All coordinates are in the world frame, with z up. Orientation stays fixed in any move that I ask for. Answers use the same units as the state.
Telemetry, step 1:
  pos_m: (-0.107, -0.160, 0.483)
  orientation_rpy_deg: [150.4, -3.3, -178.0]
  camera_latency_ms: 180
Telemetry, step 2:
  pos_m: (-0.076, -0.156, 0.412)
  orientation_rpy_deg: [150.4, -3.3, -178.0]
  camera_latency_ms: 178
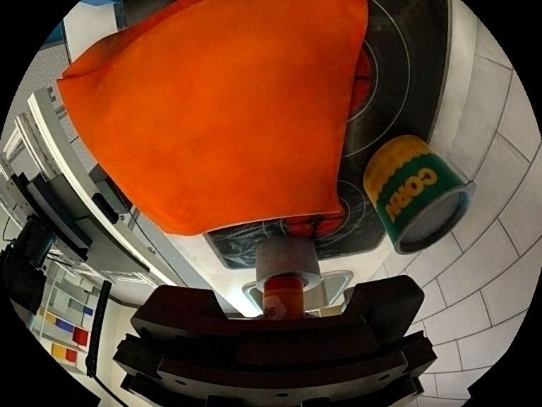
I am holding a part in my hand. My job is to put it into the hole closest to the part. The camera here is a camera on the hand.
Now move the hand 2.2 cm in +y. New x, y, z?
(-0.076, -0.134, 0.412)
